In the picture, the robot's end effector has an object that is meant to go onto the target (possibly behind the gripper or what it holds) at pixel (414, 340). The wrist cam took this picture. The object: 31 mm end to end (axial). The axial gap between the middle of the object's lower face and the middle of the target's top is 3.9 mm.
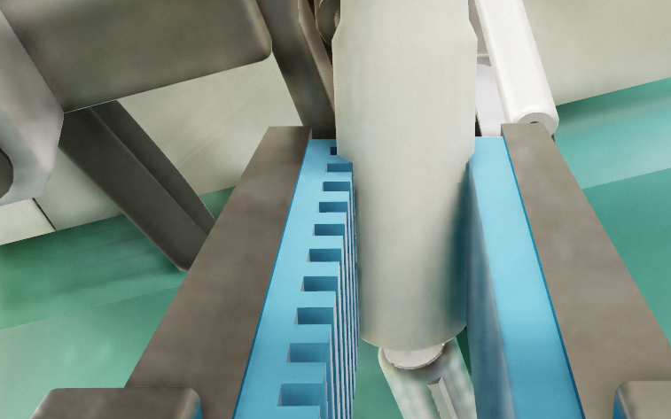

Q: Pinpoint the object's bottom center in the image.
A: (407, 316)
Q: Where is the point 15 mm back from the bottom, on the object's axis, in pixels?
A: (405, 163)
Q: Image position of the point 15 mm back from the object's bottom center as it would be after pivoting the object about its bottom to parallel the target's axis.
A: (361, 198)
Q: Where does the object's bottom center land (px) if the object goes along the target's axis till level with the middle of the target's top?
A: (417, 342)
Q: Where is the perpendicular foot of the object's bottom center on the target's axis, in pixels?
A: (403, 314)
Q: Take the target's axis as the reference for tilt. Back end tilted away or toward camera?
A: away
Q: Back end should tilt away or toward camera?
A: toward
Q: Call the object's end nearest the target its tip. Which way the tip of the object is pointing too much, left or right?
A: It points too much to the left.
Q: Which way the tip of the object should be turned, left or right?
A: It should be turned to the right.
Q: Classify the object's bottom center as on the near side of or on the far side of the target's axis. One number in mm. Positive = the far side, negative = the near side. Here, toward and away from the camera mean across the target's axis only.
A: -0.3
